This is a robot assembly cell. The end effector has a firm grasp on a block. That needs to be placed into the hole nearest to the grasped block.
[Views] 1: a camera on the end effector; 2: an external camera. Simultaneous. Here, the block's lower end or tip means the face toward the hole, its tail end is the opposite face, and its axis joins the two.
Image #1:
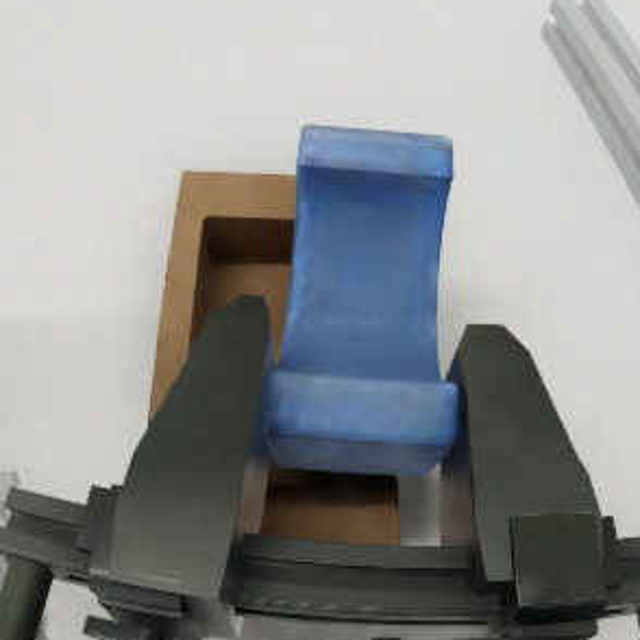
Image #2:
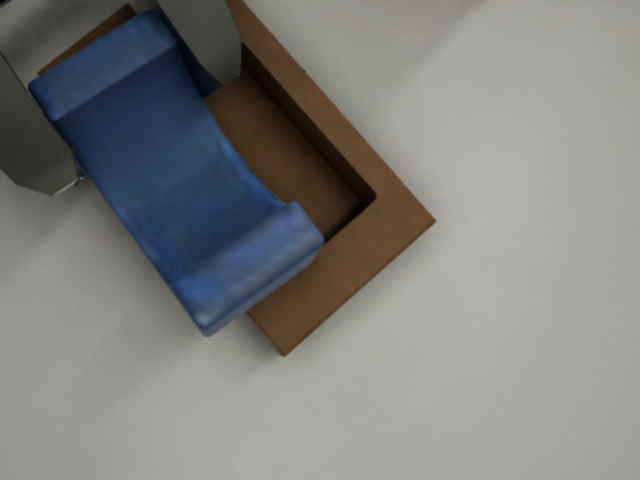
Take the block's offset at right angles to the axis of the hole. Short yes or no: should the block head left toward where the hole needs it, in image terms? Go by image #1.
Yes
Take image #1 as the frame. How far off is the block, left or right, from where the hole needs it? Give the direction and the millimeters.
19.8 mm right
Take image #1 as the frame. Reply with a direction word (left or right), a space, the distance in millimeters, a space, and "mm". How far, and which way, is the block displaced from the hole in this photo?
right 19.8 mm
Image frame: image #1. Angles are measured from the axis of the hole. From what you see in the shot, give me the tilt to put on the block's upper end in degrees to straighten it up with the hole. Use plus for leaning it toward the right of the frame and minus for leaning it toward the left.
2°
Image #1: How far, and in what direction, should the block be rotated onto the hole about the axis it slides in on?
5 degrees counterclockwise
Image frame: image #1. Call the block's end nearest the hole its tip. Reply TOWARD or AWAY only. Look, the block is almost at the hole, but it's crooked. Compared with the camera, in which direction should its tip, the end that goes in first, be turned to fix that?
TOWARD
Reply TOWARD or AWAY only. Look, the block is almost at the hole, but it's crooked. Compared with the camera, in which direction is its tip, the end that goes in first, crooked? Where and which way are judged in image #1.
AWAY
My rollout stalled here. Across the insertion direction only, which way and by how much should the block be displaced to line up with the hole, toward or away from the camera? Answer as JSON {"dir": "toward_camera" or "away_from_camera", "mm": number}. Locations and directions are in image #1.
{"dir": "toward_camera", "mm": 2.4}
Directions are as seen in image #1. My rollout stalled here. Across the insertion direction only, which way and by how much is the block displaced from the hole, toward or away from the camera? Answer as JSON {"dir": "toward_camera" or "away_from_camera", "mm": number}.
{"dir": "away_from_camera", "mm": 2.4}
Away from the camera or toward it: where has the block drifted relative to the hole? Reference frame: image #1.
Away from it
